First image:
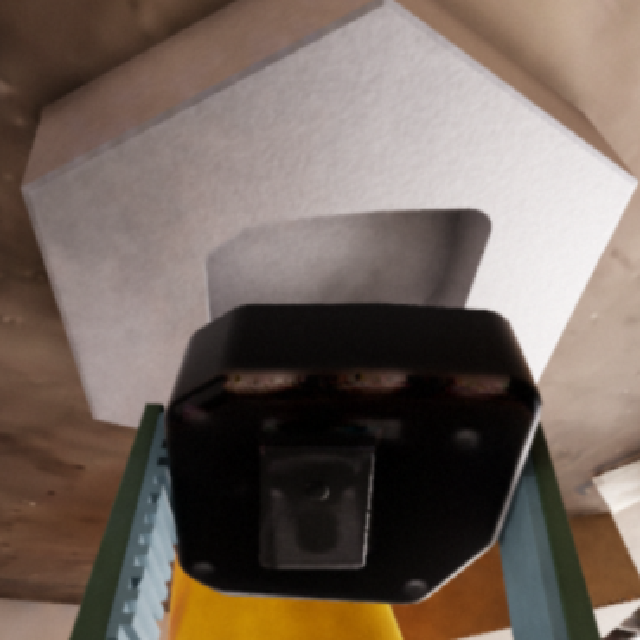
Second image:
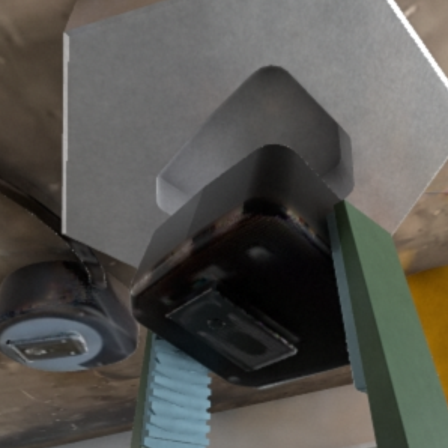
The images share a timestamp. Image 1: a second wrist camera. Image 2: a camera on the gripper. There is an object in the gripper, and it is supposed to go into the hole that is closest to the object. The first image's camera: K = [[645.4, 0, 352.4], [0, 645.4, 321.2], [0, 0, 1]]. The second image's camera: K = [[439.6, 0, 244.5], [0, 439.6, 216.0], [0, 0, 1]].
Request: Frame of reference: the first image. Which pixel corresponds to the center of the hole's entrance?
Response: [342, 311]
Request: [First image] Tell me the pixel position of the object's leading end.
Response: [341, 416]
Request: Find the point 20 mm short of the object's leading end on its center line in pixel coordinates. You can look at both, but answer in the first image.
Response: [341, 477]
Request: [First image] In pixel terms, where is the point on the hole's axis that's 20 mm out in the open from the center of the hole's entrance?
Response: [354, 366]
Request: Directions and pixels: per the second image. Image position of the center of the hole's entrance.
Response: [260, 180]
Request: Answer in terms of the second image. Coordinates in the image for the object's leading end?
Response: [265, 254]
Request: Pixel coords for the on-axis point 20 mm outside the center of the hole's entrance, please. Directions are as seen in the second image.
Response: [268, 214]
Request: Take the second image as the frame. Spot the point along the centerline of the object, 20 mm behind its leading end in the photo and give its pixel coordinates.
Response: [257, 300]
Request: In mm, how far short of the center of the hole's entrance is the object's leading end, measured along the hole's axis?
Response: 34.9 mm
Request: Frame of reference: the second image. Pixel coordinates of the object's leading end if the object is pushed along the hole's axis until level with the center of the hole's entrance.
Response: [251, 189]
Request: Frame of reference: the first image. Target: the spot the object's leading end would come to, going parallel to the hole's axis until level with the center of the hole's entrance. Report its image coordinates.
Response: [321, 315]
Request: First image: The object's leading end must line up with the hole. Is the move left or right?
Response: right
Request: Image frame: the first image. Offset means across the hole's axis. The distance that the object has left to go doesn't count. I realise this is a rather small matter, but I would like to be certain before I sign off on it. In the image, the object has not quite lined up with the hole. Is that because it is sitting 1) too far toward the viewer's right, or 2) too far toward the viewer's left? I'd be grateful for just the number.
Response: 2
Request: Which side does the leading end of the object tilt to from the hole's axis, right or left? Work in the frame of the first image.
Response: right
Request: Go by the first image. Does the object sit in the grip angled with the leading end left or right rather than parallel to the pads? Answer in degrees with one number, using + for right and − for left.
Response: 0
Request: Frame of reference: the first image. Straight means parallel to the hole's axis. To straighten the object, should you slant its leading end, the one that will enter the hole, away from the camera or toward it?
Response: toward
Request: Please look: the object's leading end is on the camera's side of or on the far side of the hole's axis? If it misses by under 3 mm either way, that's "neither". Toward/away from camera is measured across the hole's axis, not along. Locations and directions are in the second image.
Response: far side
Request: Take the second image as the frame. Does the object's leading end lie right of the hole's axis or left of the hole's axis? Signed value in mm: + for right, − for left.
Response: -4.4
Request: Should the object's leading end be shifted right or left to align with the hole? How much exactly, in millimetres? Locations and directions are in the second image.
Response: 4.4 mm right
